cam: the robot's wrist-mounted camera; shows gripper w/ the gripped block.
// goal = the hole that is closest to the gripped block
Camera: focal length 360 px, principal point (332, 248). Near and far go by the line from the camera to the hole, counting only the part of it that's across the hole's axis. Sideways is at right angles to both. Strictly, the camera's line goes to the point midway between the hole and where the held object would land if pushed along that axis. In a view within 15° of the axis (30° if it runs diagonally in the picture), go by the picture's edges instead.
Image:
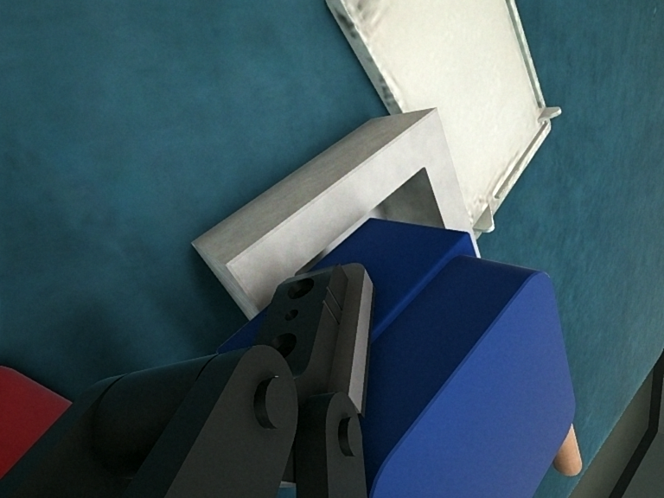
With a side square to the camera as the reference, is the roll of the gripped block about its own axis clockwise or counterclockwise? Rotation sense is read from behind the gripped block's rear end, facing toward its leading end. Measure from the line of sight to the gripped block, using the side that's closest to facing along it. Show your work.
Across its leading end, its midline runs from (273, 417) to (402, 285)
Square to the camera, that would run from (293, 431) to (389, 267)
So it's rolled about 19° clockwise
So: clockwise
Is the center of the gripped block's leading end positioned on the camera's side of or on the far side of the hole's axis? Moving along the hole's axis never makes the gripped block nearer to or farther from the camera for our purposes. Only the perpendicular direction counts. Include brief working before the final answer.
Leading end at (344, 344), hole at (397, 285)
Gap along the axis ≈ 1.6 mm
Pushed straight in, it lands at (341, 343)
Its miss has a component of 26.4 px towards the camera
Scale that way ≈ 1.95 px/mm
Offset = 26.4 / 1.95 = 13.5 mm
So: camera's side
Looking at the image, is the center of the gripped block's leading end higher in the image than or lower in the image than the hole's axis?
lower
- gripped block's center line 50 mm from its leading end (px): (473, 426)
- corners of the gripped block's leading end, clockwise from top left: (214, 350), (370, 215), (428, 341), (318, 468)
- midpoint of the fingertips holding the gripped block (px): (380, 368)
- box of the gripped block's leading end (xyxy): [214, 215, 428, 468]
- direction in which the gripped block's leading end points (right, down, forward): [-0.57, -0.16, 0.81]
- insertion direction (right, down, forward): [-0.57, -0.17, 0.81]
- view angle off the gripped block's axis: 44°
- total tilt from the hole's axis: 1°
